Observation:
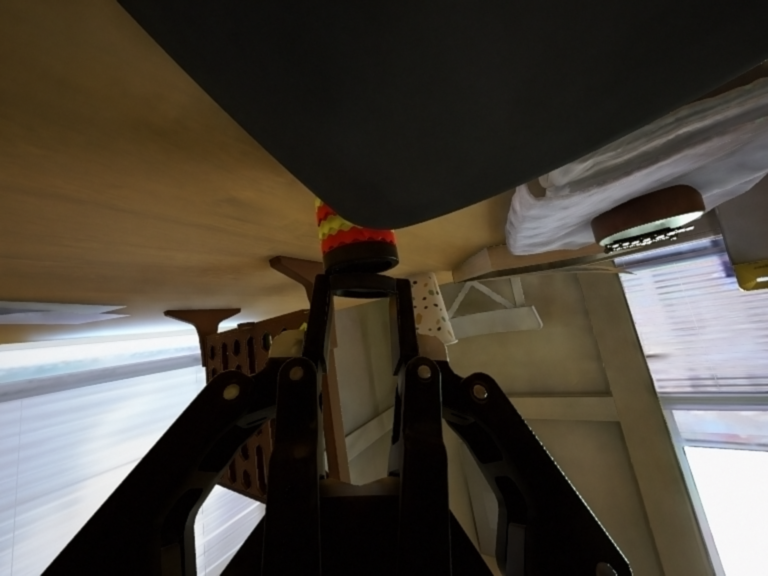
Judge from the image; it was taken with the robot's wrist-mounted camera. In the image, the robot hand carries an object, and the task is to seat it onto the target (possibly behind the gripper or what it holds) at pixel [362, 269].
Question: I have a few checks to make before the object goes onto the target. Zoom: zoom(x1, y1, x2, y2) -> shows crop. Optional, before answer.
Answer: zoom(300, 170, 450, 320)
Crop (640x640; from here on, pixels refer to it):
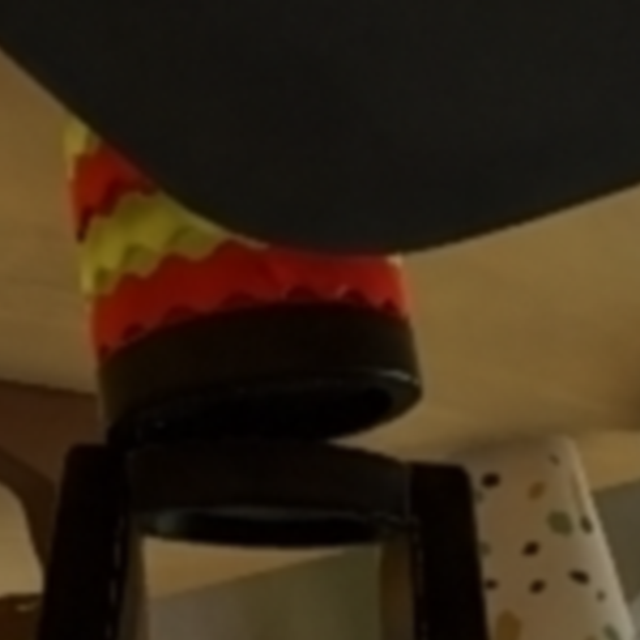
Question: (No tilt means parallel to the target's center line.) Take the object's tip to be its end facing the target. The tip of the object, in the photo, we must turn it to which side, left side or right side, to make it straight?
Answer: left
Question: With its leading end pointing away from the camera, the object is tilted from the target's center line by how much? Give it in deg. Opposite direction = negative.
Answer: 0
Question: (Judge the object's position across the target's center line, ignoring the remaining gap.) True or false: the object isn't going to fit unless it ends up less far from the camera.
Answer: True
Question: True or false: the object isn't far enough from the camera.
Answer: False
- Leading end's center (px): [268, 470]
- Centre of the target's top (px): [266, 422]
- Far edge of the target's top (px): [271, 456]
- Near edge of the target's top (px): [259, 377]
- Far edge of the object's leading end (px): [272, 496]
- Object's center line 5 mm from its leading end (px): [266, 517]
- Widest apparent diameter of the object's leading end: 295 px
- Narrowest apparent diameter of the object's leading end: 60 px
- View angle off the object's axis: 78°
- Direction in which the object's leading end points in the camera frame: [0.02, -0.98, 0.17]
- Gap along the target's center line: 3.4 mm
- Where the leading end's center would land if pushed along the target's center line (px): [263, 439]
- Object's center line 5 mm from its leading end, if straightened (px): [275, 516]
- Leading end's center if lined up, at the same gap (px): [271, 455]
